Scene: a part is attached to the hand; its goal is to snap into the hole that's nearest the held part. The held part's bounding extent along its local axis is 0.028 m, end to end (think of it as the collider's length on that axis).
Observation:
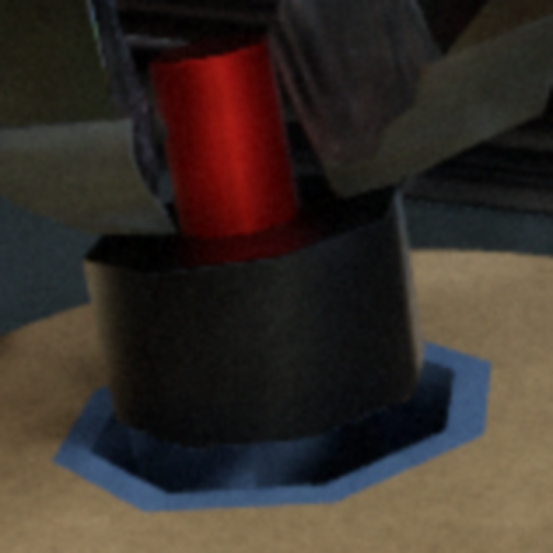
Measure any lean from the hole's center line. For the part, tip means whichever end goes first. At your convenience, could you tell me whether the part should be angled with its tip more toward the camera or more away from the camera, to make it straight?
Away
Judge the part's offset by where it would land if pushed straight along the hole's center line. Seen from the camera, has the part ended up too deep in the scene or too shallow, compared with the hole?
Too deep
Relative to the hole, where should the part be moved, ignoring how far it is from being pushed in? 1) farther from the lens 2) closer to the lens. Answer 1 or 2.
2
